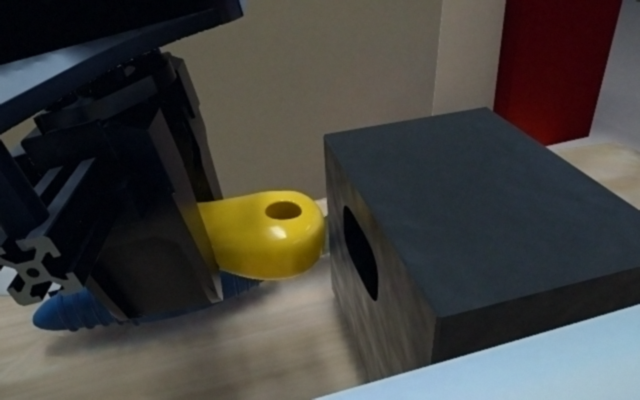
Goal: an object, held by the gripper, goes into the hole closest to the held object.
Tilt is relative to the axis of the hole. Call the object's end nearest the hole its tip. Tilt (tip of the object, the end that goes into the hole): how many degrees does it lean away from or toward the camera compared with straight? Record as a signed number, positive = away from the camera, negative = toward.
-5°

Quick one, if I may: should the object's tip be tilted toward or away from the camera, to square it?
Away

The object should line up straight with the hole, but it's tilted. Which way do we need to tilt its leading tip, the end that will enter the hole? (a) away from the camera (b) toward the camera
a

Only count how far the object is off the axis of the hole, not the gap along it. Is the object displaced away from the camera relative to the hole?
Yes

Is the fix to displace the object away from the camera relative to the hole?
No

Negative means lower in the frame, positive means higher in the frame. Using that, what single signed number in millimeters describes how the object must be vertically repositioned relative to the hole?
-7.6 mm

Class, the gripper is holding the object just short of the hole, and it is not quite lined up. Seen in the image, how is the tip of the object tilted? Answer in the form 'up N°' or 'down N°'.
down 9°

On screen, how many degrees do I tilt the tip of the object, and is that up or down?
9°, up

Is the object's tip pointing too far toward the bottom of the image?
Yes
